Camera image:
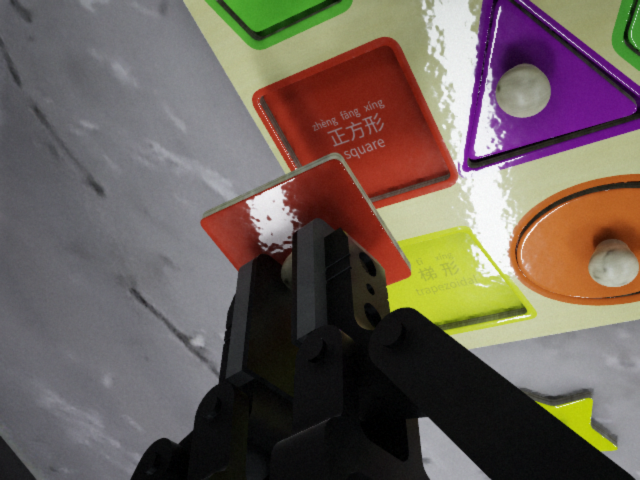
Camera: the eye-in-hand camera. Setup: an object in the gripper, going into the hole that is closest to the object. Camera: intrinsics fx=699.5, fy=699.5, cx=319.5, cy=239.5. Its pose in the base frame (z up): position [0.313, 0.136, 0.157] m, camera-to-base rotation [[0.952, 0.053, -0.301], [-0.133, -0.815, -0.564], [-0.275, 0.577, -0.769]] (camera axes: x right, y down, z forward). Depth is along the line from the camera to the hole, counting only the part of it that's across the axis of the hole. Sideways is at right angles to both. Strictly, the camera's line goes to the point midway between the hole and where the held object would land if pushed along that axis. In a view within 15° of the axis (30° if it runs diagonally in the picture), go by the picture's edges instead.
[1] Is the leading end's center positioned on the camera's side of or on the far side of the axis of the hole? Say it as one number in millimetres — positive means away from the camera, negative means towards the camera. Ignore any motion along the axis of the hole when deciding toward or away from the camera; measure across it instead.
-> +12
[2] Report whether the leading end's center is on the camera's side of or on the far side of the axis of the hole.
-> far side
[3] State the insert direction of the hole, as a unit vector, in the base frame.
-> [0.00, 0.00, -1.00]
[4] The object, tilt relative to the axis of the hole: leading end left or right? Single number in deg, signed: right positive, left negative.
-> -11.5
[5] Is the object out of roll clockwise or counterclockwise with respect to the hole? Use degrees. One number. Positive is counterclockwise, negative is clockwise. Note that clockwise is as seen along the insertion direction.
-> +1.3
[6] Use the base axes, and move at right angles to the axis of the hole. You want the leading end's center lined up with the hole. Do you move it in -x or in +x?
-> +x
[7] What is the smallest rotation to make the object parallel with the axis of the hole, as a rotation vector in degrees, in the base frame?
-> [-3, -12, 0]
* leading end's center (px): [308, 241]
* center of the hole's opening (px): [353, 138]
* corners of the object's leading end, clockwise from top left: [199, 213], [338, 149], [413, 267], [283, 317]
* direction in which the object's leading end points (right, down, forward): [0.07, -0.61, 0.79]
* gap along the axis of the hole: 37 mm
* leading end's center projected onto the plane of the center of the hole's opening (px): [342, 171]
